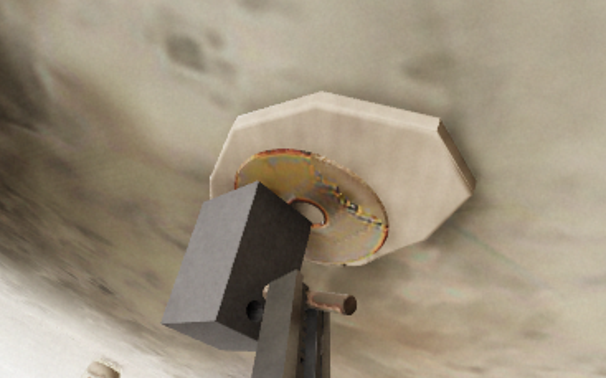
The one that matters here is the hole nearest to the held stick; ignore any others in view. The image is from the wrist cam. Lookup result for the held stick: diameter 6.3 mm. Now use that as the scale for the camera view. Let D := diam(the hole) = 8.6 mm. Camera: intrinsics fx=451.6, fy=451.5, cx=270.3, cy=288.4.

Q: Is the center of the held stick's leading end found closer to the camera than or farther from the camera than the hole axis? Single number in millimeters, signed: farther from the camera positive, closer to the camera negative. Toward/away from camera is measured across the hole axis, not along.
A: 3.0
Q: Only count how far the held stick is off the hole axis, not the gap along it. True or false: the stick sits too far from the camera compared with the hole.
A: True
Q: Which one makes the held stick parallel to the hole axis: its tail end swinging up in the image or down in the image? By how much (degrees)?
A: 9.3 deg up
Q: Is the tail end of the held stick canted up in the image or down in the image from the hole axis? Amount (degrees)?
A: 9.3 deg down
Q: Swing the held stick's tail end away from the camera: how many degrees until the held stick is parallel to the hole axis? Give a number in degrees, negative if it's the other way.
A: 7.4
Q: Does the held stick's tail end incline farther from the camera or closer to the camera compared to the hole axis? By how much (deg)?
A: 7.4 deg closer
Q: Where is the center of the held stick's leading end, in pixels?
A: [269, 292]
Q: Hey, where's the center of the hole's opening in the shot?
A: [255, 311]
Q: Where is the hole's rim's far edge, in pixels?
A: [263, 310]
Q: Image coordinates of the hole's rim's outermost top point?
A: [253, 300]
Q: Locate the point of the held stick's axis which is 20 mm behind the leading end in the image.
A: [302, 297]
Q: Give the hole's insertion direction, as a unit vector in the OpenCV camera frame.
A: [-0.68, 0.08, 0.73]
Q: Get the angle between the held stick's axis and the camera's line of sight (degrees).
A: 36.0
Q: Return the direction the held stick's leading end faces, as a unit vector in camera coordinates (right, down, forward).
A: [-0.58, -0.08, 0.81]
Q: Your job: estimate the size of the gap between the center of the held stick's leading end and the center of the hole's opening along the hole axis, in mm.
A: 5.8
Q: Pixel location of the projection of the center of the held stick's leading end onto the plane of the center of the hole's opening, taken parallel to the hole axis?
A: [259, 293]
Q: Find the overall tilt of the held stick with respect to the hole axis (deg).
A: 11.9
